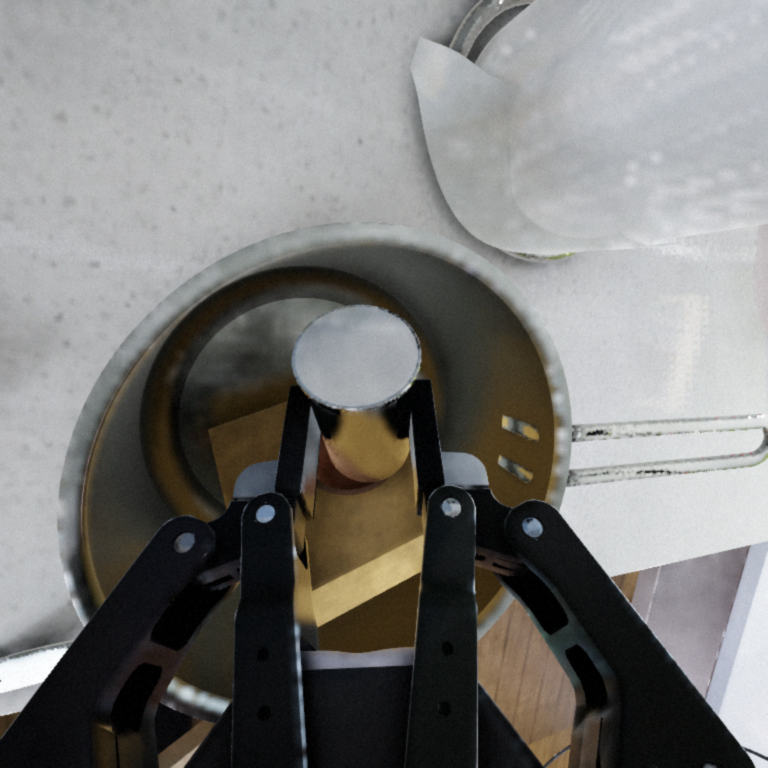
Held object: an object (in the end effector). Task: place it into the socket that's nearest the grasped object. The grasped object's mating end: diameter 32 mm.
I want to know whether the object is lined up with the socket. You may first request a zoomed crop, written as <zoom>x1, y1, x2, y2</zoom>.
<zoom>240, 240, 530, 530</zoom>
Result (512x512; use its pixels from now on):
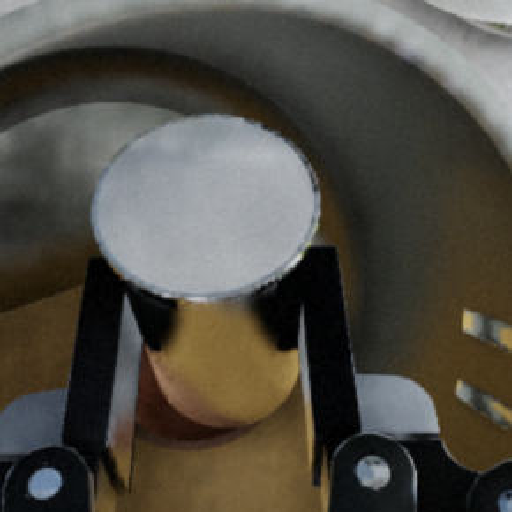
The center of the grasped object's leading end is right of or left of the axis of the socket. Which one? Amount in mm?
Right, 7.4 mm
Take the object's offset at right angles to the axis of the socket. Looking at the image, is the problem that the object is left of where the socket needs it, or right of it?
It's right of it.
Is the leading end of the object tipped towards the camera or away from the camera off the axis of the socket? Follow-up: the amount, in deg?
Away, 17 deg
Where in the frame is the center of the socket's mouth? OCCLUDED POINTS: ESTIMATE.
(197, 379)
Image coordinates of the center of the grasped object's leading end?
(227, 359)
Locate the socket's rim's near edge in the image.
(204, 439)
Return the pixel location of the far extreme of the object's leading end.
(217, 297)
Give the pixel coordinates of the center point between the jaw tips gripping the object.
(217, 279)
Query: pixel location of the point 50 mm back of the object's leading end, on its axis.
(210, 235)
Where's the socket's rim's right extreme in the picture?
(269, 368)
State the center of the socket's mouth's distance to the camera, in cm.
16.7 cm
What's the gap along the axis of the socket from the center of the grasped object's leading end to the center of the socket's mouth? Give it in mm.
5.0 mm
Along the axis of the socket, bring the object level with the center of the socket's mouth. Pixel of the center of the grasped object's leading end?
(229, 374)
